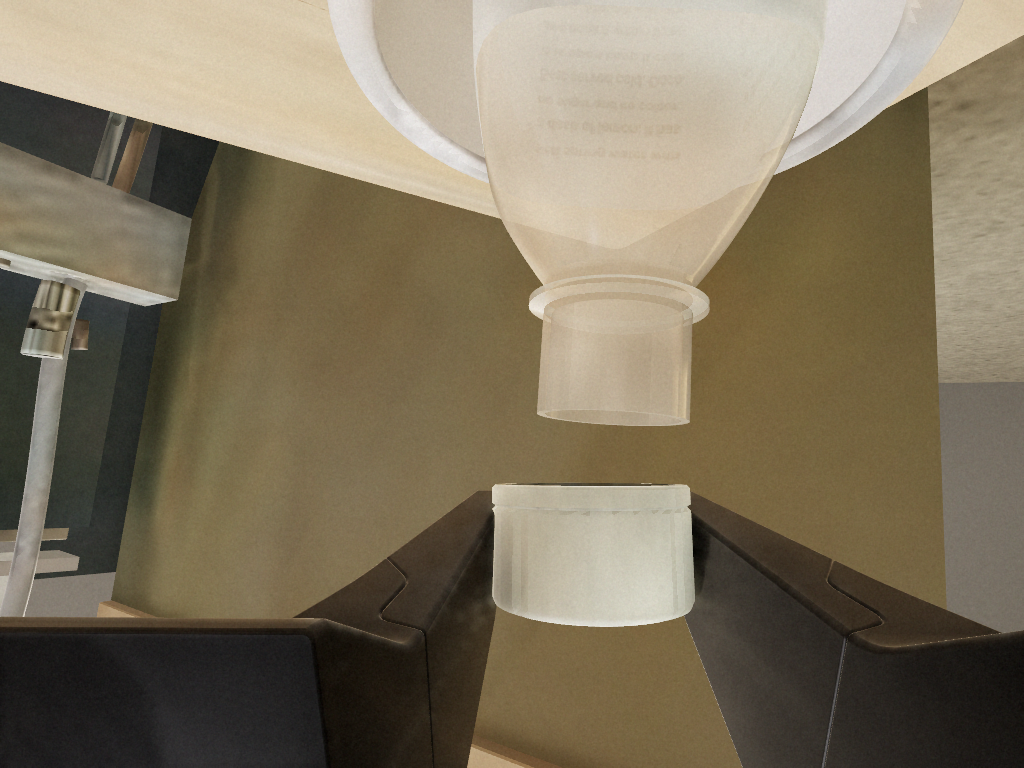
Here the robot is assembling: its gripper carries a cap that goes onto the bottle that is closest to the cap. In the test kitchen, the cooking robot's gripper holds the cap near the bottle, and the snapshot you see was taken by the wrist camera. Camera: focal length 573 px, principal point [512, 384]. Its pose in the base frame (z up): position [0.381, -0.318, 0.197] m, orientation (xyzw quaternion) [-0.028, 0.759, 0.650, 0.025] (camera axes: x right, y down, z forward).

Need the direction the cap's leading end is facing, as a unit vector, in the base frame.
[0.07, 0.00, -1.00]
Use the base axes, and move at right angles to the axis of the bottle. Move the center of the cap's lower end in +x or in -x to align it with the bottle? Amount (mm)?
-x, 2.8 mm
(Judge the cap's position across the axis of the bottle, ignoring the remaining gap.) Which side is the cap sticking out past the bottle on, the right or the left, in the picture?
left
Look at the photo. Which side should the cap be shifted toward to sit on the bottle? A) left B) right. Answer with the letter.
B
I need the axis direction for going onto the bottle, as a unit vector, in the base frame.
[0.00, 0.00, -1.00]
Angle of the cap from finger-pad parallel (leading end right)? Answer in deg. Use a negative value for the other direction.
0
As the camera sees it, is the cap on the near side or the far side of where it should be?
the far side
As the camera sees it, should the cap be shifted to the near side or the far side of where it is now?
the near side
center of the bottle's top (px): [611, 418]
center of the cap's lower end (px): [588, 484]
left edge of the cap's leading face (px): [493, 483]
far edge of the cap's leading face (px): [590, 482]
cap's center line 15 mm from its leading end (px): [590, 577]
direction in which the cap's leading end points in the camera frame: [0.00, -0.99, 0.15]
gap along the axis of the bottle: 11.0 mm
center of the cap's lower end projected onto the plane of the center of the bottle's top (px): [592, 418]
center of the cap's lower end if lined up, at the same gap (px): [608, 485]
